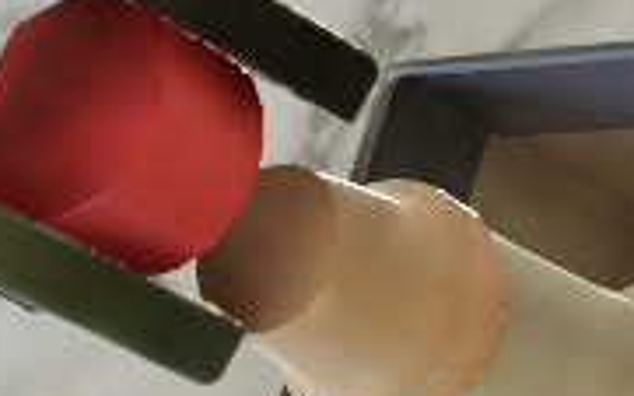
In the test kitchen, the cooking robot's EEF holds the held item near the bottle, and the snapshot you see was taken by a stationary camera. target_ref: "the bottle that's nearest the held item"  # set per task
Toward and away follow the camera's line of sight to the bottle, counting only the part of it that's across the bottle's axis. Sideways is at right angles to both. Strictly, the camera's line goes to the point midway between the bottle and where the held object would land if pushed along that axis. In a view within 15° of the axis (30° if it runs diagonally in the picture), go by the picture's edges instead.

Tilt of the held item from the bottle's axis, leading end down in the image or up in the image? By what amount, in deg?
1° down
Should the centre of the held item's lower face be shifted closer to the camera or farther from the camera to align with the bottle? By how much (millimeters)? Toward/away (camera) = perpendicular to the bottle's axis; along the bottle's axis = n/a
5.1 mm closer
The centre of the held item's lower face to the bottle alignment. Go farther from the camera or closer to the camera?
Closer
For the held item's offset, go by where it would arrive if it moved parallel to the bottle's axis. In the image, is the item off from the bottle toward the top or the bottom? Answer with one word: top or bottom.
top
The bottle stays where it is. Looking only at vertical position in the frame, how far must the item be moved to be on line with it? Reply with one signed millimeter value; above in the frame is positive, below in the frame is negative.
-3.2 mm
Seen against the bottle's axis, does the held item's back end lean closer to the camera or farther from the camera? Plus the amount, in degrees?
1° farther
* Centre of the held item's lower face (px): [166, 160]
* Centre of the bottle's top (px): [265, 248]
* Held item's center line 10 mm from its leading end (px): [97, 124]
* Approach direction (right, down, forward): [0.57, 0.31, 0.76]
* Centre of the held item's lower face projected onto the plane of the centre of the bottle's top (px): [246, 201]
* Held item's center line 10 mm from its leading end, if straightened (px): [98, 126]
